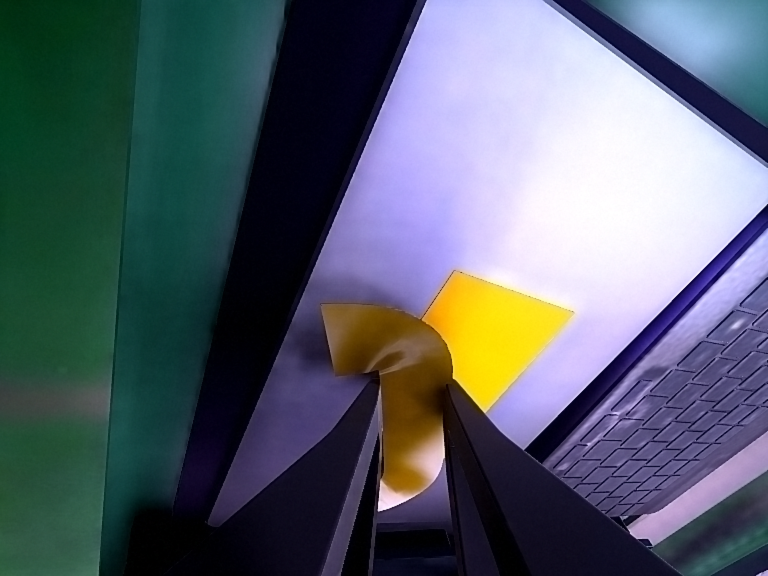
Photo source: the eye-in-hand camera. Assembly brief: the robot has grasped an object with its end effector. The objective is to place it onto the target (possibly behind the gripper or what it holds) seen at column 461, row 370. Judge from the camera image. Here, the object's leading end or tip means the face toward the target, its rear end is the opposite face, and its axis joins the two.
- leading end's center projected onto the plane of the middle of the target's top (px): (390, 394)

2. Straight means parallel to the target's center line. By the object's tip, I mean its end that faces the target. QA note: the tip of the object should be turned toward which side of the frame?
Left
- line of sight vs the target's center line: 53.7°
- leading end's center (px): (399, 425)
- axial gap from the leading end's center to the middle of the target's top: 11.9 mm

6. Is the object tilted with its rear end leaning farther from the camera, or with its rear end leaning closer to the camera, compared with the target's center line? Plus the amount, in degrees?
farther, 0.8°
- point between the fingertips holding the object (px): (412, 394)
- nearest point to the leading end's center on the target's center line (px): (476, 399)
